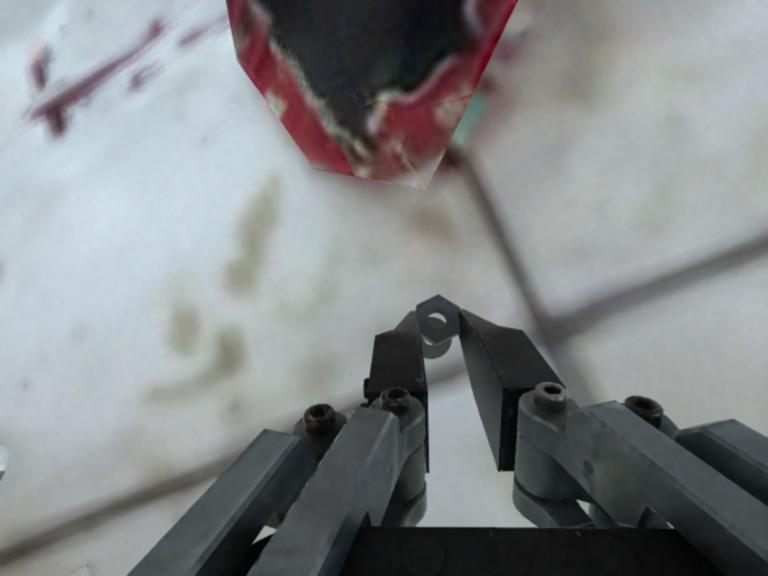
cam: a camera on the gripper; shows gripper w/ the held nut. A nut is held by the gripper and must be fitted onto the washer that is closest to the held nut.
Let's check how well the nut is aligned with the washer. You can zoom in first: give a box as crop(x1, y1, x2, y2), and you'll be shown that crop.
crop(380, 230, 500, 350)
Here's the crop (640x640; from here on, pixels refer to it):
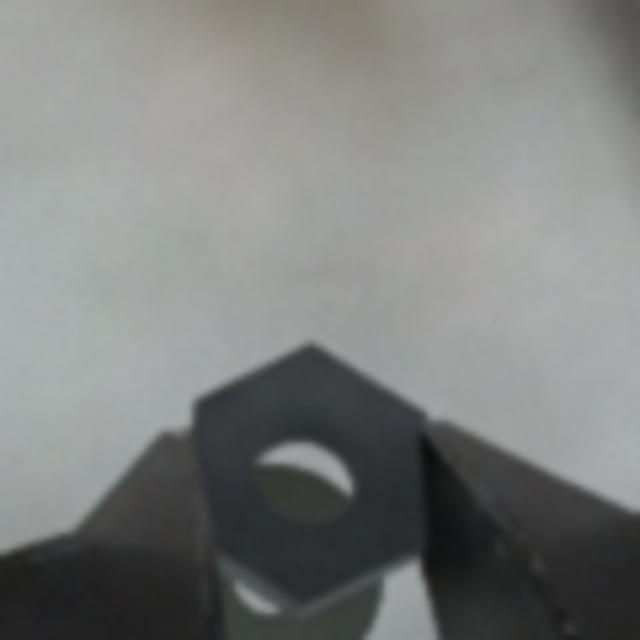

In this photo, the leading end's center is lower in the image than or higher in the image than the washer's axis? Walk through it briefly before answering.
Leading end at [299, 495], washer at [269, 574]
Gap along the axis ≈ 7.8 mm
Pushed straight on, it lands at [306, 501]
Its miss has a component of 72.8 px up in the image
Scale that way ≈ 14.14 px/mm
Offset = 72.8 / 14.14 = 5.1 mm
Final answer: Higher

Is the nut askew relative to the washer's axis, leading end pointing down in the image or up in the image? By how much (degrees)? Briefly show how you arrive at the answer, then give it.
Leading end at [299, 495]
10 mm back along its center line: [311, 461]
If it were straight, that would be at [290, 485]
The difference has a component of 24.6 px up in the image
At about 16.03 px/mm, that's 24.6 / 16.03 = 1.5 mm
Its back end leans asin(1.5 / 10) = 9° that way, so its leading end points down in the image
Final answer: 9° down

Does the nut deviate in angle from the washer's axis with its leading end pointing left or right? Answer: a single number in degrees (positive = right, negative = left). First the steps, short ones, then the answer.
Leading end at [299, 495]
10 mm back along its center line: [311, 461]
If it were straight, that would be at [290, 485]
The difference has a component of 21.8 px right
At about 16.14 px/mm, that's 21.8 / 16.14 = 1.4 mm
Its back end leans asin(1.4 / 10) = 8° that way, so its leading end points left
Final answer: -8
